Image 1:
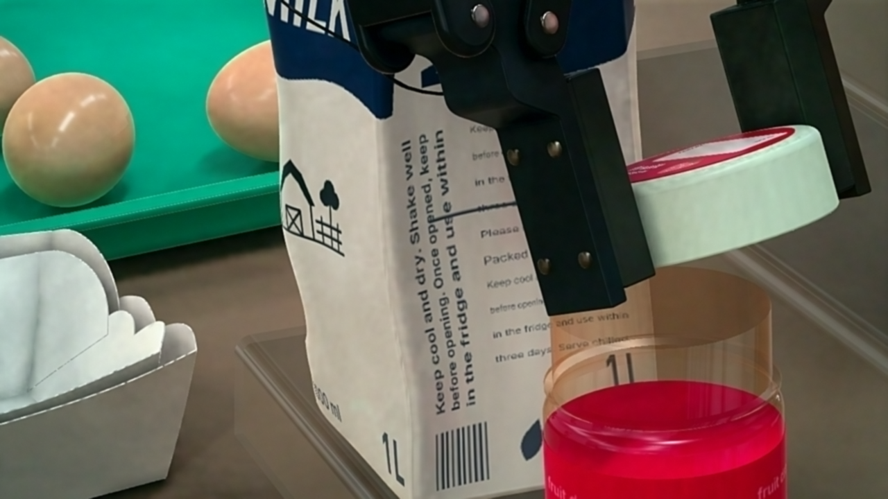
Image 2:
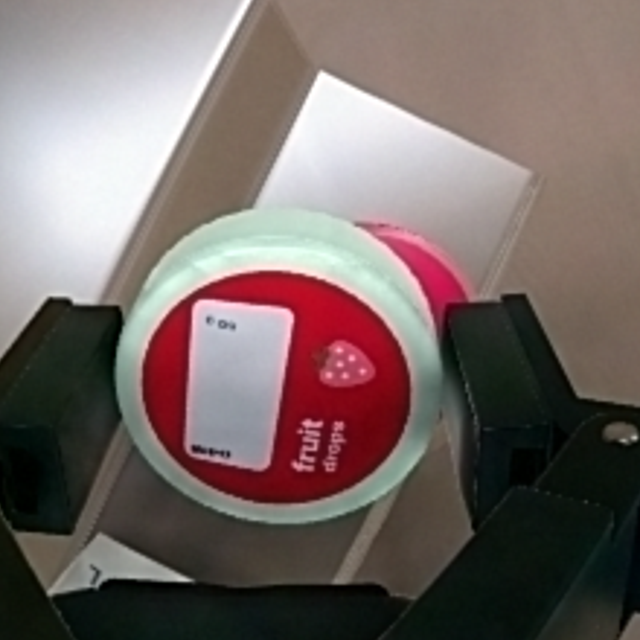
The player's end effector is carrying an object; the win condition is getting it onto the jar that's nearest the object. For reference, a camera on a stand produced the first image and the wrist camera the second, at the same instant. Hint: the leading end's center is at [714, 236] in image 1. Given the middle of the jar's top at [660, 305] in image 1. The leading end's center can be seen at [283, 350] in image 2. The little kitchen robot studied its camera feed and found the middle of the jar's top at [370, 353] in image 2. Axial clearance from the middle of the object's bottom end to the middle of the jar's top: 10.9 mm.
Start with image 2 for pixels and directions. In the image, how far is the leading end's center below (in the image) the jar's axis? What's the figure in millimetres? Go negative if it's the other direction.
-1.8
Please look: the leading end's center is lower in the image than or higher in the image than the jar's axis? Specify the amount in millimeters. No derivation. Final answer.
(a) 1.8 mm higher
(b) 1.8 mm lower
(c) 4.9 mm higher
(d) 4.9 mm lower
a
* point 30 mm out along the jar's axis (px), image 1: [654, 173]
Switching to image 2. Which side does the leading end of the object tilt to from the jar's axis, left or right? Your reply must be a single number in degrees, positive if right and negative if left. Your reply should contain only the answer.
+1.5
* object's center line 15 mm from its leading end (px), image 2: [277, 388]
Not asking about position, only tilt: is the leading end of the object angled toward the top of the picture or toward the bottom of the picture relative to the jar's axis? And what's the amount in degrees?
up, 18.2 degrees
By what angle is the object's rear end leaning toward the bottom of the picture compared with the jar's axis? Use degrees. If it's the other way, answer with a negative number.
+18.2
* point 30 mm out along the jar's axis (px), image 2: [381, 375]
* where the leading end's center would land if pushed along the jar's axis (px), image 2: [285, 343]
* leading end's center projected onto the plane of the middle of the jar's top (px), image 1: [716, 283]
